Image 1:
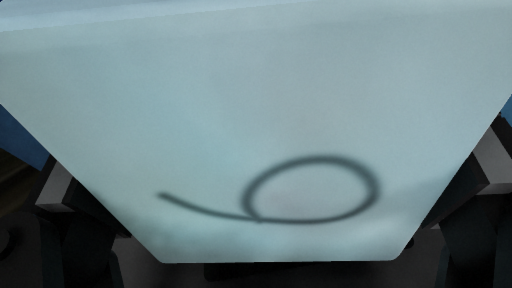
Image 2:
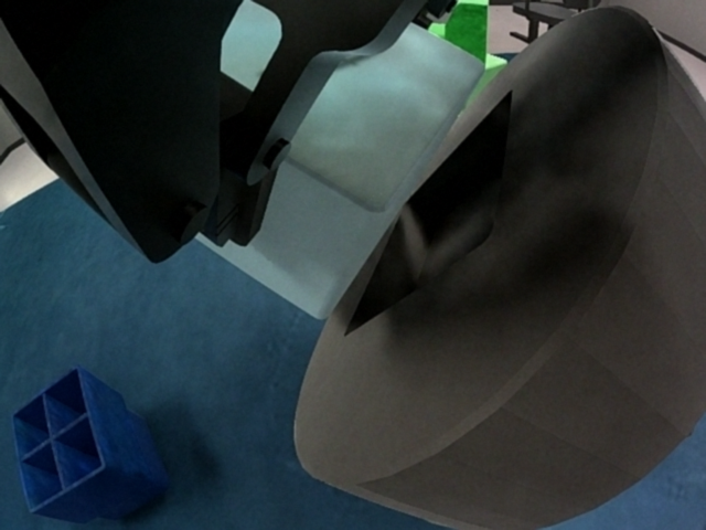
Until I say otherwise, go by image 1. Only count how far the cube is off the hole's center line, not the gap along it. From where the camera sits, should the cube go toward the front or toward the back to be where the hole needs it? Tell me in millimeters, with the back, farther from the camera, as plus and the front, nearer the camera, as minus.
+2.8 mm
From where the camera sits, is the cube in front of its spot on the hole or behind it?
in front
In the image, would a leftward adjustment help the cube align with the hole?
No
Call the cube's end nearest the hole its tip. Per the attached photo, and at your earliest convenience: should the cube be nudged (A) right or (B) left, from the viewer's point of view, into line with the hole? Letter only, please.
A
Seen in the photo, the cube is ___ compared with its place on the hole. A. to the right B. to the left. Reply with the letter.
B
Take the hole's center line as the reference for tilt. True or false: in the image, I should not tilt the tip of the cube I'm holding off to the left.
True
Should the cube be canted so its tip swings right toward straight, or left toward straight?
Right
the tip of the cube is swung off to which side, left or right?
left
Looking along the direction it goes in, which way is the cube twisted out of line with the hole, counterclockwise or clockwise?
It's twisted 7° clockwise out of line.
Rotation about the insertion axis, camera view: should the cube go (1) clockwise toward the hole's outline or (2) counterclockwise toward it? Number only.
2
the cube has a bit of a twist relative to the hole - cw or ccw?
cw
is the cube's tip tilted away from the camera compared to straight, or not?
no
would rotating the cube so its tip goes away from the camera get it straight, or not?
yes
